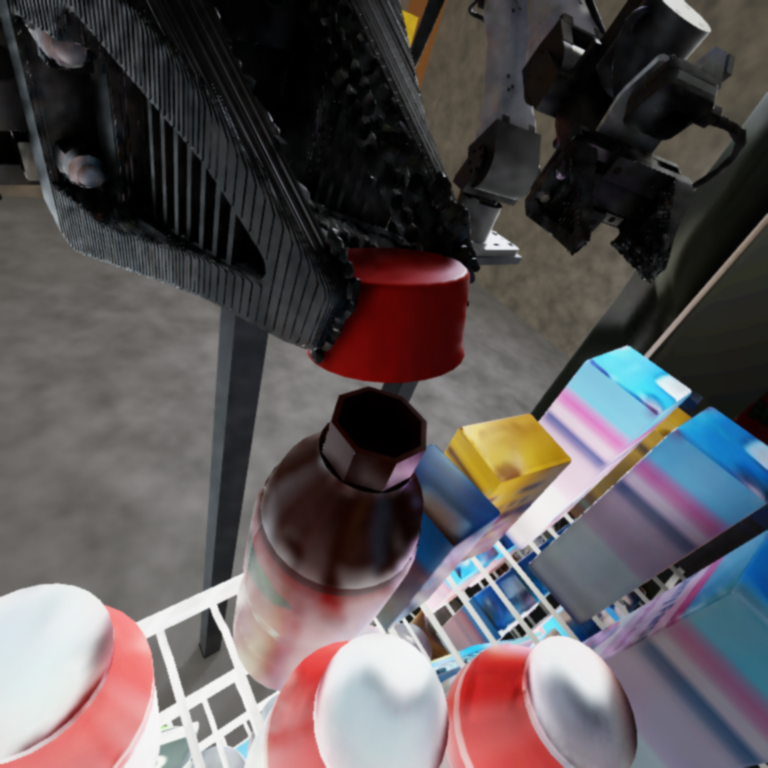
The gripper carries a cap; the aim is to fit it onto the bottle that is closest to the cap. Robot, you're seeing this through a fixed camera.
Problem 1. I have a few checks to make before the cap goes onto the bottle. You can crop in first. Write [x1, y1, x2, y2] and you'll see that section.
[210, 210, 560, 560]
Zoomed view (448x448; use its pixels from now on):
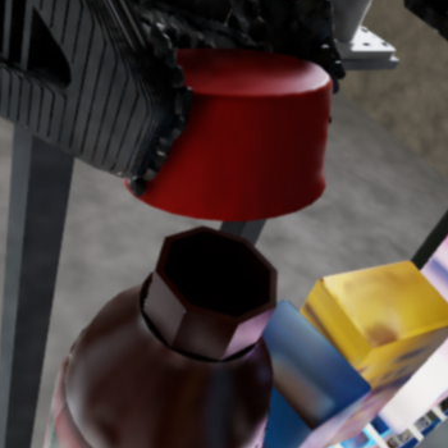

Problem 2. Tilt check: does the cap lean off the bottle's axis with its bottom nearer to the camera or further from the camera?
nearer

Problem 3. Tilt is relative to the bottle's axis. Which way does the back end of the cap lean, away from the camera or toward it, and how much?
Away from the camera, 8 degrees.

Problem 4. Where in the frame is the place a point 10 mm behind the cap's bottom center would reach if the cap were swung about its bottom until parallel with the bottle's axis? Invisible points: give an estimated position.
[245, 117]

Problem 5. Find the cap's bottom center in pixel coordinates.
[224, 173]

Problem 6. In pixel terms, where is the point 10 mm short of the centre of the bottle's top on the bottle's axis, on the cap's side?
[237, 233]

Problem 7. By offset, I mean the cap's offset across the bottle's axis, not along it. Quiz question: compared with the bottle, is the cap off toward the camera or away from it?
Toward it

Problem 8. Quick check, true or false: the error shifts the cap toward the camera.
True

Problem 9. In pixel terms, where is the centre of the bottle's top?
[220, 271]

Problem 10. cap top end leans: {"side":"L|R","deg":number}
{"side":"L","deg":17}

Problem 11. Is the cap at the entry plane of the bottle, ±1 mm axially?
no

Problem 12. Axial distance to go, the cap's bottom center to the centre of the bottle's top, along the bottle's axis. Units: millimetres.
24.1 mm

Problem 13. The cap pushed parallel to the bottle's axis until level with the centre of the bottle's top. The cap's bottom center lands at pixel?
[184, 277]
